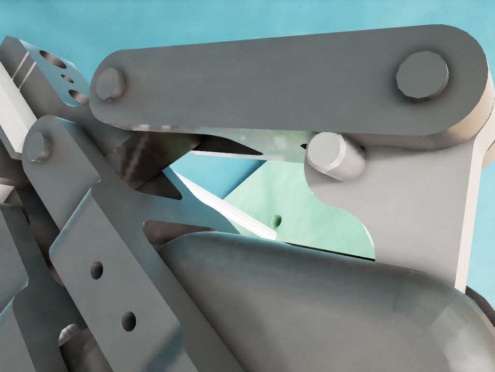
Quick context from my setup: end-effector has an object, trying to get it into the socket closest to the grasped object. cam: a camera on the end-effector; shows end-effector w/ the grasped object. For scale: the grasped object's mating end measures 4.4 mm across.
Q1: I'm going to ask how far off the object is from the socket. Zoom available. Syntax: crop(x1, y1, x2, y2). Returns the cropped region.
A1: crop(200, 180, 300, 280)
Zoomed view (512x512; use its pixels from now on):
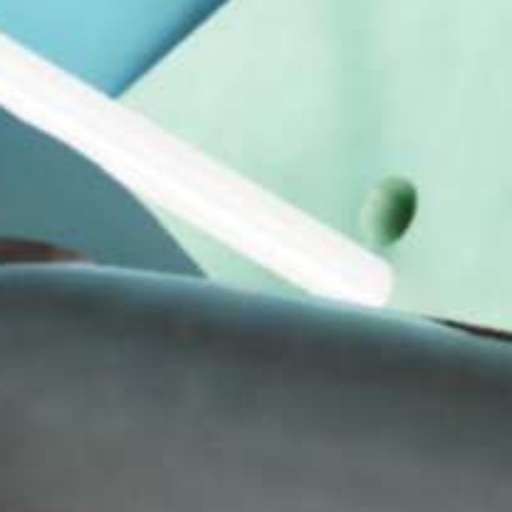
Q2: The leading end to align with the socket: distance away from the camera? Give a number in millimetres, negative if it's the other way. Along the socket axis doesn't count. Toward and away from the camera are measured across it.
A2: 3.0
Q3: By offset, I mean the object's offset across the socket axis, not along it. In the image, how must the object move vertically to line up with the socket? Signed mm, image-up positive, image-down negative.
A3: +5.3 mm
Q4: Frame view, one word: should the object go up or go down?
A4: up
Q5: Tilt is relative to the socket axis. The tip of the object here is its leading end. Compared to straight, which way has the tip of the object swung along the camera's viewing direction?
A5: Toward the camera
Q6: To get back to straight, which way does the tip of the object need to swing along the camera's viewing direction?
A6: Away from the camera
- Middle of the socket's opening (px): (387, 211)
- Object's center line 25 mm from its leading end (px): (91, 126)
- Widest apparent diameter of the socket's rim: 77 px
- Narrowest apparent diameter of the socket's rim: 51 px
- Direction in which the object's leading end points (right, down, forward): [0.74, 0.47, 0.48]
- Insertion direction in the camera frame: [0.70, 0.40, 0.59]
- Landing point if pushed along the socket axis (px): (377, 294)
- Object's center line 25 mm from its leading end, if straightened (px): (105, 155)
